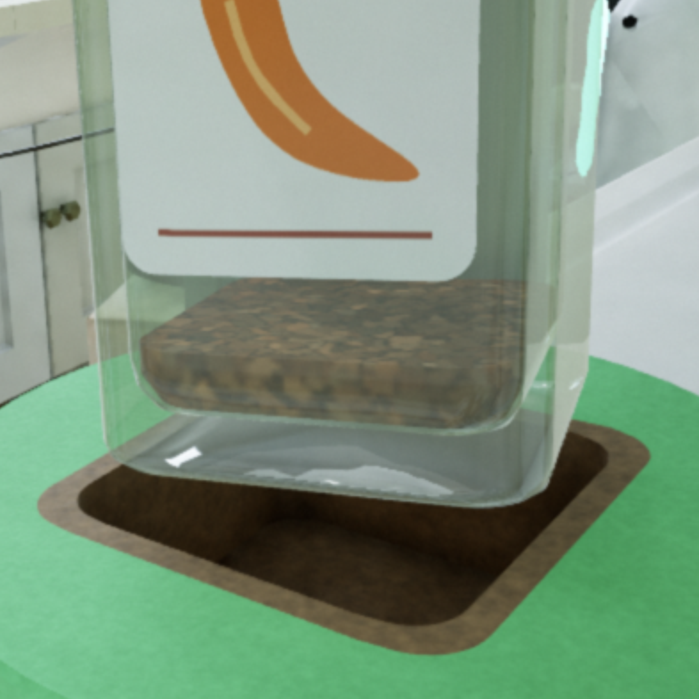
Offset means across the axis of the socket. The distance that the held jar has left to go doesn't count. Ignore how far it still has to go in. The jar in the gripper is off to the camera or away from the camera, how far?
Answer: Away from the camera, 1.5 mm.

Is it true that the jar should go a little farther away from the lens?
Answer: No

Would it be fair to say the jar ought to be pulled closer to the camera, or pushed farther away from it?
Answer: pulled

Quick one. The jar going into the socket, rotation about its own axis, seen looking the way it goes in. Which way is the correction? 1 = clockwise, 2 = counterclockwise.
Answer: 1

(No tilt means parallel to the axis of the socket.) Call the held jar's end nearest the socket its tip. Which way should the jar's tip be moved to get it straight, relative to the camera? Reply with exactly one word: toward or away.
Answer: away

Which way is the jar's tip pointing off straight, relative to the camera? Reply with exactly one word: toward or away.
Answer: toward

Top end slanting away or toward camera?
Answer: away

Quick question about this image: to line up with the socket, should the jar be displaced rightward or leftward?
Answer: It should be displaced leftward.

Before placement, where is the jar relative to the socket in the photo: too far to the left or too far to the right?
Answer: It's too far to the right.
